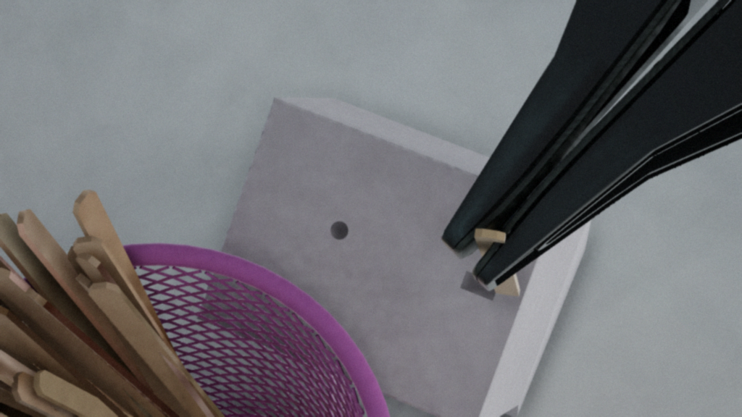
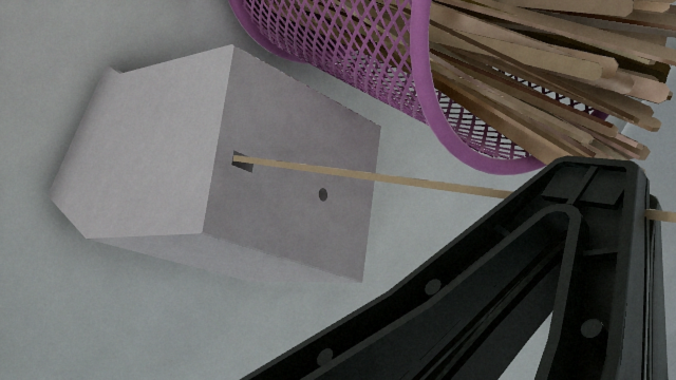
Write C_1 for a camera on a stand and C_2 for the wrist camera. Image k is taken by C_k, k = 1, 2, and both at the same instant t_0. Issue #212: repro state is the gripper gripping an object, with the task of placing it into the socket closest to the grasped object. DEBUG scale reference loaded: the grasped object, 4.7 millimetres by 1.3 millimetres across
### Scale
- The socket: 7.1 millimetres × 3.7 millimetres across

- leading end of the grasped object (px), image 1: [508, 291]
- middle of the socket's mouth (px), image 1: [479, 285]
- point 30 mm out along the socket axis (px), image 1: [447, 296]
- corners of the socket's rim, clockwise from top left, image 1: [466, 270], [499, 283], [492, 300], [460, 287]
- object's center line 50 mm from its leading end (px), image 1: [500, 268]
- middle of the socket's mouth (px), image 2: [243, 161]
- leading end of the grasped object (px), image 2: [238, 158]
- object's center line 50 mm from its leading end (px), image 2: [385, 178]
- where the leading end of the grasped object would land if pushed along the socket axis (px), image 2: [222, 160]
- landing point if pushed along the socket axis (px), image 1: [513, 289]
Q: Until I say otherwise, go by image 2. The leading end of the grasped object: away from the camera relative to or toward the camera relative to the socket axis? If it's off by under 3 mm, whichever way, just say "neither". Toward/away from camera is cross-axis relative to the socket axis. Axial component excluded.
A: toward
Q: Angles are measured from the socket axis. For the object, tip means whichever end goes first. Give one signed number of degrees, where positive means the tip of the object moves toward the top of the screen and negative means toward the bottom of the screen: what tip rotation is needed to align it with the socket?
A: -9
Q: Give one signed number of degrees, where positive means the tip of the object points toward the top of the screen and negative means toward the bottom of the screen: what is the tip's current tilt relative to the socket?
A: 9
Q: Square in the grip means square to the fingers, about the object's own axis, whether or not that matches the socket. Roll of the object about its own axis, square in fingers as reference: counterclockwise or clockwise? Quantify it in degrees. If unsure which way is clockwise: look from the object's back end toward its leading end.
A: counterclockwise, 35 deg
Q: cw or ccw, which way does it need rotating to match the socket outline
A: cw
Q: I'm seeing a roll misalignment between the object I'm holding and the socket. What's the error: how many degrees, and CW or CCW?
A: 13° CCW
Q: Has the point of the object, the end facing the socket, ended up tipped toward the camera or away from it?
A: Away from it
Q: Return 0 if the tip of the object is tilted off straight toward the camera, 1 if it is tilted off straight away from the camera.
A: 1
